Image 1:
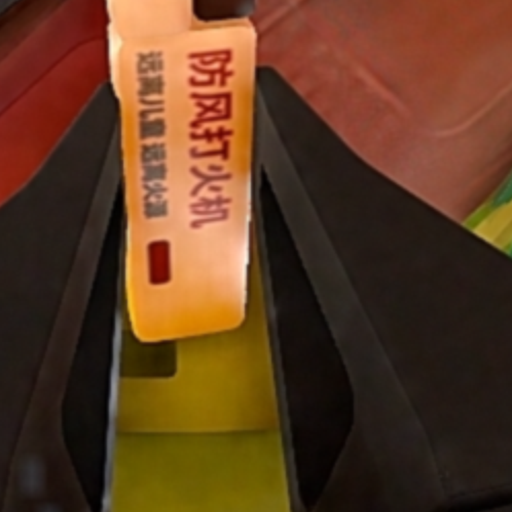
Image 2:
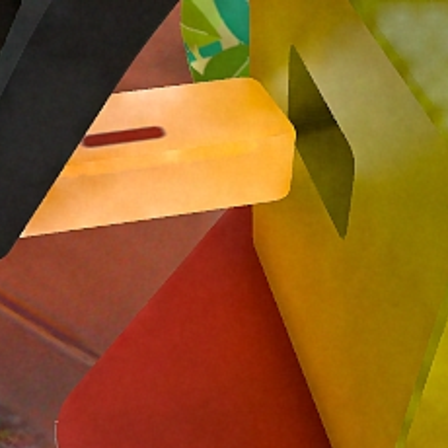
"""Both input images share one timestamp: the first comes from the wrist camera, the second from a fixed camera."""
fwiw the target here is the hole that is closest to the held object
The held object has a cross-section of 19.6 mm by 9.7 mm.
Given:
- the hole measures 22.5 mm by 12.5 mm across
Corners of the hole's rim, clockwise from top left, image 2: (289, 38), (356, 157), (344, 246), (286, 128)
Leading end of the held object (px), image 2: (275, 134)
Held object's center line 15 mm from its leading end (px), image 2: (166, 149)
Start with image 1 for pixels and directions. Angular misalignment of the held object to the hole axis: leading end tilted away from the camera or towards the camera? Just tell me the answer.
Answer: Away
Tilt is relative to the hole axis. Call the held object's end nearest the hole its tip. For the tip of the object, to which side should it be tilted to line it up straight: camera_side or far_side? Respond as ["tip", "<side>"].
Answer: ["tip", "camera_side"]
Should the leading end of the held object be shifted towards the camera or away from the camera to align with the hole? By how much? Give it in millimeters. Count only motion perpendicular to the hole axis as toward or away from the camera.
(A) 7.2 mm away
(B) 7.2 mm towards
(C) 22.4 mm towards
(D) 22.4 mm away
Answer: B
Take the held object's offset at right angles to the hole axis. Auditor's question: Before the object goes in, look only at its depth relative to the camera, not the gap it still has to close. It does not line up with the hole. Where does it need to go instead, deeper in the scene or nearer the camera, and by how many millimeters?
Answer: Nearer the camera, 7.2 mm
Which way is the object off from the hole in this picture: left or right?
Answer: right
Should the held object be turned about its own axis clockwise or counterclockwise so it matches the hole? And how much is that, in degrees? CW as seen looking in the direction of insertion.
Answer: 11° clockwise
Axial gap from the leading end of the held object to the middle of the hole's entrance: 1.1 mm
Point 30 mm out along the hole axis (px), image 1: (101, 218)
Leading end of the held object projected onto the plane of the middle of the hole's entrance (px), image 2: (283, 132)
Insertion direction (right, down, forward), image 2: [0.97, -0.23, -0.03]
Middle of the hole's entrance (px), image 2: (316, 140)
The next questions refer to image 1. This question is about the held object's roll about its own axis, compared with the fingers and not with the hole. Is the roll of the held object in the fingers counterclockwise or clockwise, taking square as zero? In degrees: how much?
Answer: 10° counterclockwise
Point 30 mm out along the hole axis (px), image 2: (64, 201)
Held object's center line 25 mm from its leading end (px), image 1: (184, 223)
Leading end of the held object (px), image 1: (185, 320)
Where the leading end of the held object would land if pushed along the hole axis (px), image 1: (185, 324)
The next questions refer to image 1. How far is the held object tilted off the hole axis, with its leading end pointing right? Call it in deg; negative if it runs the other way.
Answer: 1
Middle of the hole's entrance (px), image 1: (111, 352)
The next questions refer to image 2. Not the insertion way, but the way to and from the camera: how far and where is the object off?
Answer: 14.9 mm too far from the camera
